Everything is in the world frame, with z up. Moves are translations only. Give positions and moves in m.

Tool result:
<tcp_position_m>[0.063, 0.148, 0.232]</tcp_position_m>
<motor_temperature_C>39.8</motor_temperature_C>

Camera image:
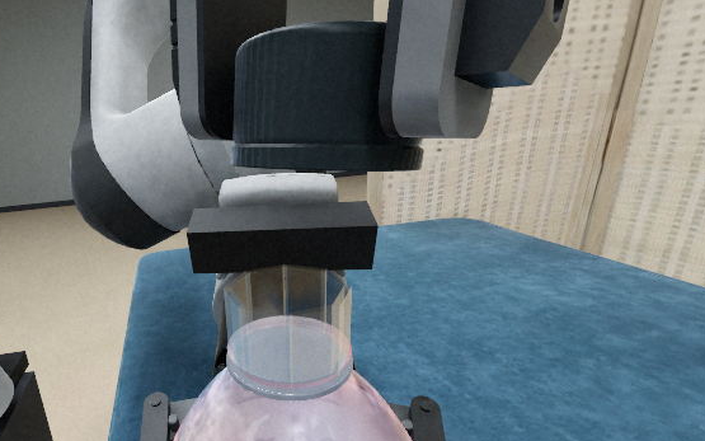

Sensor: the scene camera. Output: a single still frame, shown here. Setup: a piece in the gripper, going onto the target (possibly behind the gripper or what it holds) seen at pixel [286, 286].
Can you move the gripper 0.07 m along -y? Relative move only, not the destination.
[0.000, -0.070, 0.000]
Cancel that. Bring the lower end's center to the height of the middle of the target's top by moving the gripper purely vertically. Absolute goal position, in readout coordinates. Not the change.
[0.063, 0.148, 0.208]
